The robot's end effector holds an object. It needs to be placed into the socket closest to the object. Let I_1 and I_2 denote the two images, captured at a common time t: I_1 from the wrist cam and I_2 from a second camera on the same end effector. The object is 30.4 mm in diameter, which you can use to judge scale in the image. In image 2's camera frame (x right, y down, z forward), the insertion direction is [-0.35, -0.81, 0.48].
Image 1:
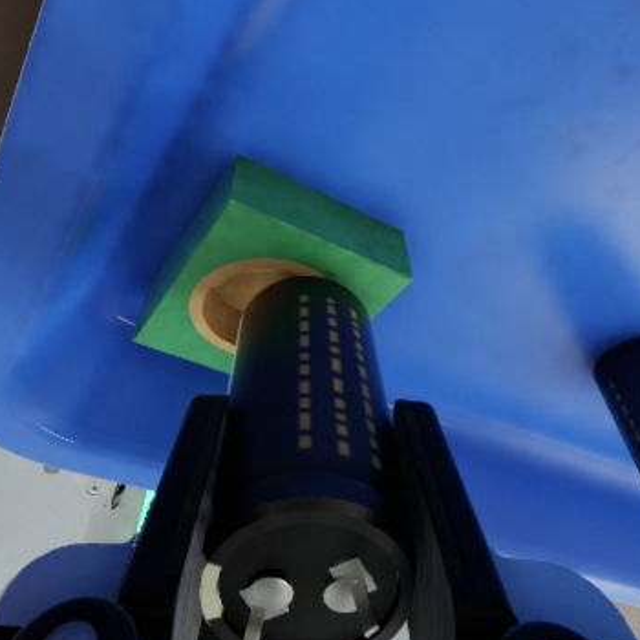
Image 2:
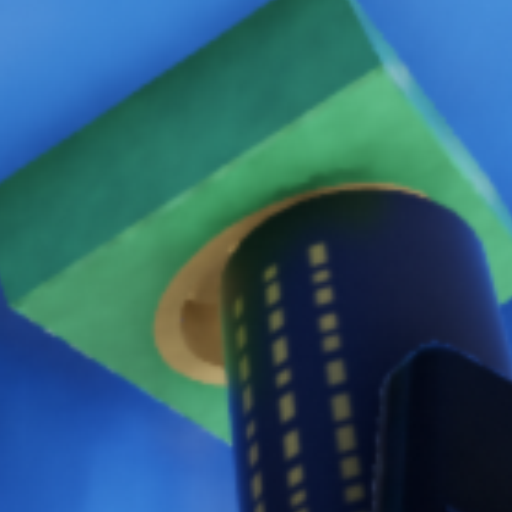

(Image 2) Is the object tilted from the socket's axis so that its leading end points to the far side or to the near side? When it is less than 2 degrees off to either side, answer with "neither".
far side

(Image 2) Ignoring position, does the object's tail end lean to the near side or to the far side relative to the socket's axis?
near side

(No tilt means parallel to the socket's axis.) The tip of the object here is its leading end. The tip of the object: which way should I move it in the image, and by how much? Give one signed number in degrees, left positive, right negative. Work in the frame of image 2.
11°

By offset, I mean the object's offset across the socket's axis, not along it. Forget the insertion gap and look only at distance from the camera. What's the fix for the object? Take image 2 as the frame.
Move it away from the camera.
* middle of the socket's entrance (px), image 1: (267, 313)
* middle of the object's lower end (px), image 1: (305, 332)
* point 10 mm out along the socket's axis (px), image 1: (264, 350)
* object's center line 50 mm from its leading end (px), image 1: (308, 577)
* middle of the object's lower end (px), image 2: (352, 283)
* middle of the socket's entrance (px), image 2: (305, 291)
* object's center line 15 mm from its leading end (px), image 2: (370, 383)
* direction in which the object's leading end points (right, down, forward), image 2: [-0.10, -0.76, 0.64]
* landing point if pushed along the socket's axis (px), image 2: (331, 239)
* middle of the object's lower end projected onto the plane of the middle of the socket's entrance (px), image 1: (305, 307)
